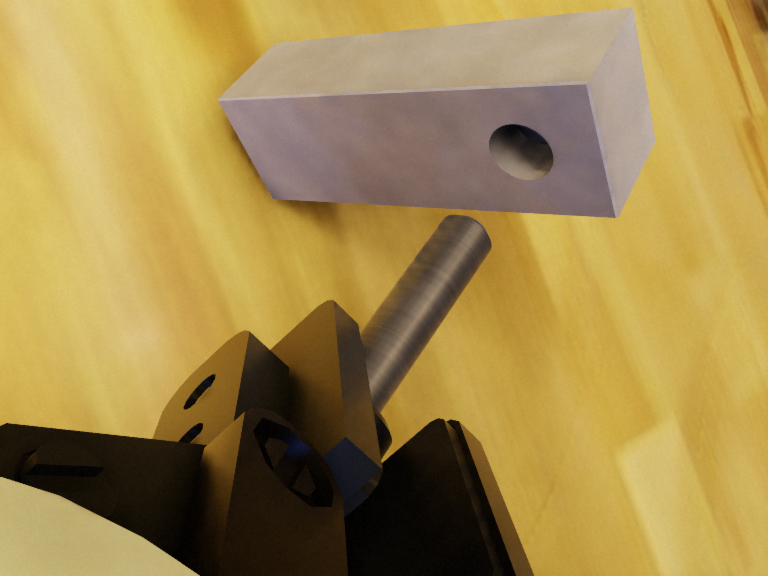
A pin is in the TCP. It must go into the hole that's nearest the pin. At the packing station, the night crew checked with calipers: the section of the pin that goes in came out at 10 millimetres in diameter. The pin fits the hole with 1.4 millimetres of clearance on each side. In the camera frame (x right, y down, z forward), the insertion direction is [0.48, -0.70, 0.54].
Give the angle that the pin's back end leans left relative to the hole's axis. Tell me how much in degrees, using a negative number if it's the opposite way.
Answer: 2
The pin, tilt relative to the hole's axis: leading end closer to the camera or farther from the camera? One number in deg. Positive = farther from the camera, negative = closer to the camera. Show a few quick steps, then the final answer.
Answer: Leading end at (470, 230)
30 mm back along its center line: (380, 357)
If it were straight, that would be at (390, 356)
The difference has a component of 7.2 px farther from the camera
At about 3.02 px/mm, that's 7.2 / 3.02 = 2.4 mm
Its back end leans asin(2.4 / 30) = 5° that way, so its leading end points closer to the camera
=> -5
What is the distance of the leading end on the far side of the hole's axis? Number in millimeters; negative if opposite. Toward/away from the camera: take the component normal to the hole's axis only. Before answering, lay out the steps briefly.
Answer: Leading end at (470, 230), hole at (520, 152)
Gap along the axis ≈ 19.0 mm
Pushed straight in, it lands at (512, 164)
Its miss has a component of 14.0 px farther from the camera
Scale that way ≈ 3.88 px/mm
Offset = 14.0 / 3.88 = 3.6 mm
=> 3.6
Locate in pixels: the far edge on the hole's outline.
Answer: (507, 173)
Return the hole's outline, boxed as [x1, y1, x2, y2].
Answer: [489, 124, 553, 180]
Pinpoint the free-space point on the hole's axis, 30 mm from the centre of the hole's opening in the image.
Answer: (451, 262)
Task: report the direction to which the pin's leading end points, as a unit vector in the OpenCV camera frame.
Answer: [0.53, -0.71, 0.46]
